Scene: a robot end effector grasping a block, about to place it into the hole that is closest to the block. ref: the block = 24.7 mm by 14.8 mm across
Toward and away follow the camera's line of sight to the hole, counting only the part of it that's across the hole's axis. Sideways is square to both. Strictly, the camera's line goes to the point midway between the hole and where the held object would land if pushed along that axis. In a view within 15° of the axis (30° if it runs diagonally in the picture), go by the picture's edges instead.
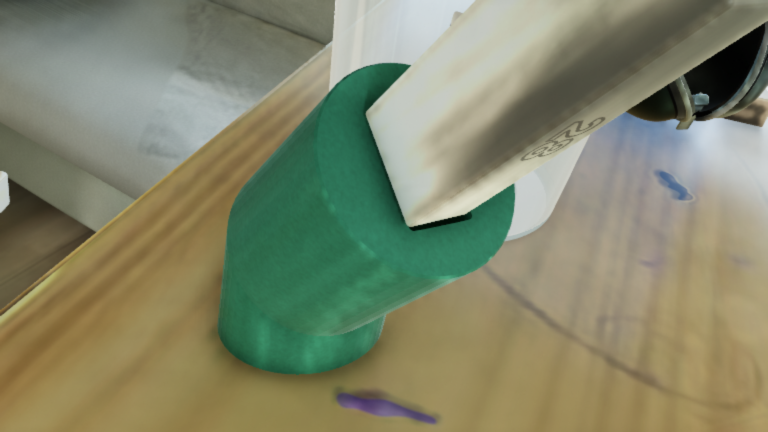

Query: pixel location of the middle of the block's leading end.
(414, 164)
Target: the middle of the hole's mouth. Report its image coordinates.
(422, 165)
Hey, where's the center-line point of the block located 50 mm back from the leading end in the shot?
(585, 26)
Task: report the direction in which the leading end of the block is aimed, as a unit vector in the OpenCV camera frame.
[-0.46, 0.35, 0.81]
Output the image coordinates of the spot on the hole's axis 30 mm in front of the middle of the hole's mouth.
(513, 97)
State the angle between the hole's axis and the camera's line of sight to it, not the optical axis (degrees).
40°
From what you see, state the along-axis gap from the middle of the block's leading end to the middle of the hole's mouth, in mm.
1.4 mm
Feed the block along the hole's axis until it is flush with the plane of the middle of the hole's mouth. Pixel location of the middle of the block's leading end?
(411, 166)
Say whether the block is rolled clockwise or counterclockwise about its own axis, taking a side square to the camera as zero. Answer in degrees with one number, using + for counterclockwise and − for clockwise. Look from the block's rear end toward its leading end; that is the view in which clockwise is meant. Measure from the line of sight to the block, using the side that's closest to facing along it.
-23
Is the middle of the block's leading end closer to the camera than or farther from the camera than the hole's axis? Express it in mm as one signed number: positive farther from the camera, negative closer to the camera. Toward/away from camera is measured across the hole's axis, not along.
-2.4
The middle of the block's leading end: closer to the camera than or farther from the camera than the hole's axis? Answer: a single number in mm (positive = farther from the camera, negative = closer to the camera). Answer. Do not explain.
-2.4
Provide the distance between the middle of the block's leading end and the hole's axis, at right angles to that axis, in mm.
2.7 mm
